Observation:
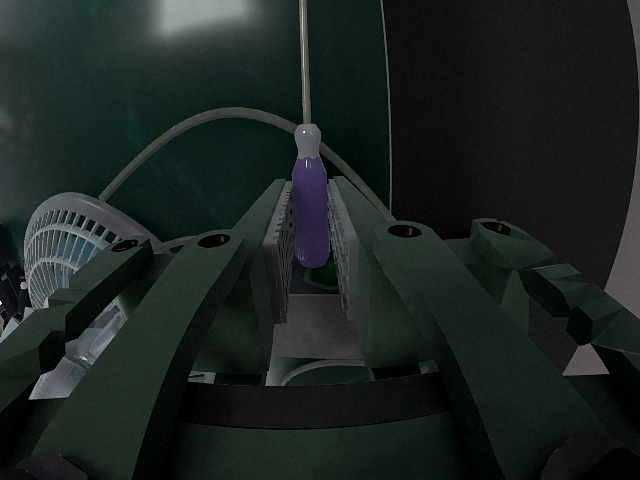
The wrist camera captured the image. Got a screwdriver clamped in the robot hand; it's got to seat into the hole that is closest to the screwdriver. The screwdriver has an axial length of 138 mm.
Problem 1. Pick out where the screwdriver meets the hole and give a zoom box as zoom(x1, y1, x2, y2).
zoom(170, 120, 390, 340)
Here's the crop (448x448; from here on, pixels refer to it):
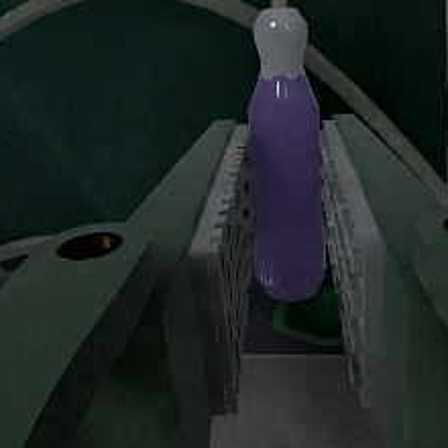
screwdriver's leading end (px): (292, 293)
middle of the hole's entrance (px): (332, 312)
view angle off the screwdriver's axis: 69 deg
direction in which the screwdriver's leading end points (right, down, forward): [0.04, 0.96, 0.28]
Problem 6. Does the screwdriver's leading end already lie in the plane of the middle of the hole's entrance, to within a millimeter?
yes
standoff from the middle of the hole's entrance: 0.0008 m
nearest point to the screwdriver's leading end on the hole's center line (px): (331, 309)
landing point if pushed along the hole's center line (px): (292, 296)
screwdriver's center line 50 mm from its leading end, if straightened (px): (278, 67)
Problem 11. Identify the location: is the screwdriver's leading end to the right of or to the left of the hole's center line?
left
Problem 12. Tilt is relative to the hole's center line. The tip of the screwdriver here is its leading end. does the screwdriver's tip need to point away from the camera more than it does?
yes
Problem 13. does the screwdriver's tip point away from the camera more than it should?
no
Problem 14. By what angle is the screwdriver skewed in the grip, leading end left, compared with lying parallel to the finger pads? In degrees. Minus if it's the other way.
0
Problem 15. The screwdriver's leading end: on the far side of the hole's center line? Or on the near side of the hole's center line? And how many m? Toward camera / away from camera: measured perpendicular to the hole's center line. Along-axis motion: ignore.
far side, 0.0085 m
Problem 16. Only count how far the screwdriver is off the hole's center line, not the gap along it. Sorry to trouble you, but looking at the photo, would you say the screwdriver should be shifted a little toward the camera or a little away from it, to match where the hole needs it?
toward
